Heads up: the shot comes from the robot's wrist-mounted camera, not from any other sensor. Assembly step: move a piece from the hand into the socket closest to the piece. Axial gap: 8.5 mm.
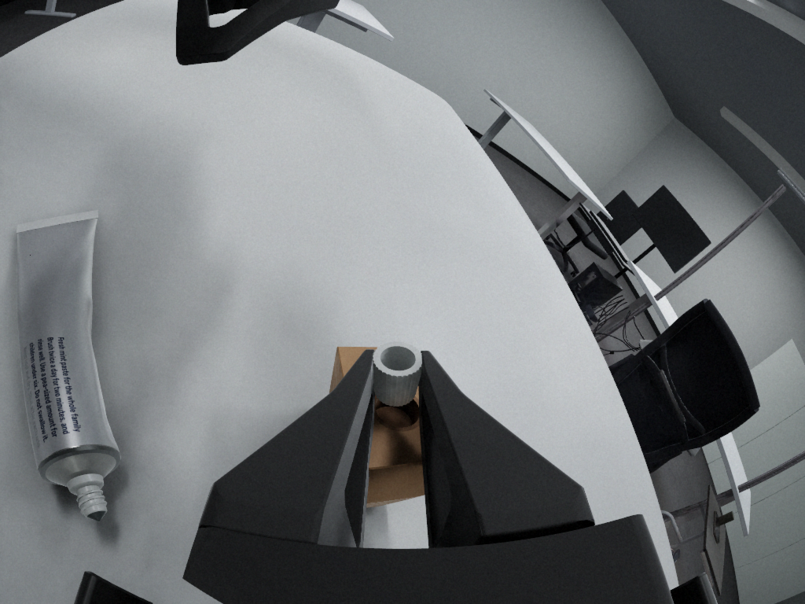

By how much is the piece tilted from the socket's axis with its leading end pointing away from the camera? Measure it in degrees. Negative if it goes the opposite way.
3

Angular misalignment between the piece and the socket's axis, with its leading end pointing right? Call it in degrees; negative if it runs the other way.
10

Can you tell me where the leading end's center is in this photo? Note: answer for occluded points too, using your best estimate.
(394, 391)

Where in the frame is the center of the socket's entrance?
(397, 408)

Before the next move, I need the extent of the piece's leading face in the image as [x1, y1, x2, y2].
[373, 376, 415, 408]

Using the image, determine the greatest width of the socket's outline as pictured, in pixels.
46 px

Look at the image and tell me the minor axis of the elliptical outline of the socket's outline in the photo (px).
35 px

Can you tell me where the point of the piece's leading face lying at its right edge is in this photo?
(415, 396)

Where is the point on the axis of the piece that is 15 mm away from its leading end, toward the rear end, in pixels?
(397, 360)

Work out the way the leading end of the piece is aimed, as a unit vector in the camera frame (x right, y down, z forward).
[-0.07, 0.82, 0.57]

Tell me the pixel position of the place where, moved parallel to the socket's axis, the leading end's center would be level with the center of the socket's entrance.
(389, 406)

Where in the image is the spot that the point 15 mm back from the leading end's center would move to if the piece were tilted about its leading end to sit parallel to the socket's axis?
(406, 361)
